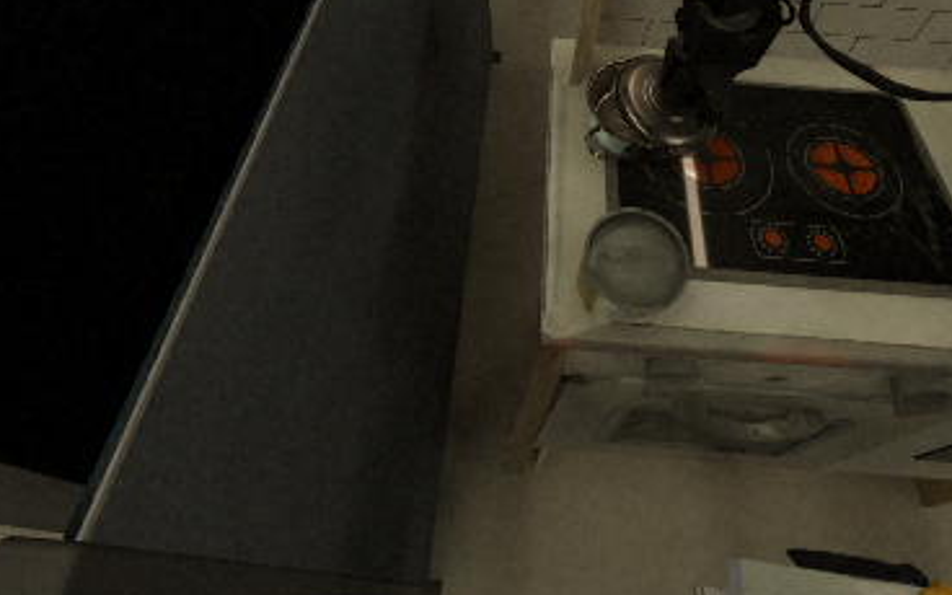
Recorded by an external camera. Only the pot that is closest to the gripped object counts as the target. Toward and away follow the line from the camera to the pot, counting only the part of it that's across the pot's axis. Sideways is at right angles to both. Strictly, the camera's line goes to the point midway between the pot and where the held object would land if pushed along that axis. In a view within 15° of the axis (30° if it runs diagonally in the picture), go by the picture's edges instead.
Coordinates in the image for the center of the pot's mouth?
[646, 99]
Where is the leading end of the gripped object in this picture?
[666, 102]
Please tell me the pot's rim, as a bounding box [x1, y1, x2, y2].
[591, 58, 702, 146]
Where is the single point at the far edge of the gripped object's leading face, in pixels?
[679, 63]
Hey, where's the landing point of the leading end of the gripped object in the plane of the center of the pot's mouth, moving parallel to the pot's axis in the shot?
[661, 116]
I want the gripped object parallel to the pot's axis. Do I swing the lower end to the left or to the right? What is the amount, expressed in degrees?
right, 14°
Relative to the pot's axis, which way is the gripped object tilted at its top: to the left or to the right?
right
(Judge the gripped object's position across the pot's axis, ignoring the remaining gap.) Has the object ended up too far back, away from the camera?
No
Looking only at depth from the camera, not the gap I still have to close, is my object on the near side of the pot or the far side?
It's on the near side.
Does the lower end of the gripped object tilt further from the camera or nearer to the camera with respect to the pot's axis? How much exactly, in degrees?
further, 2°
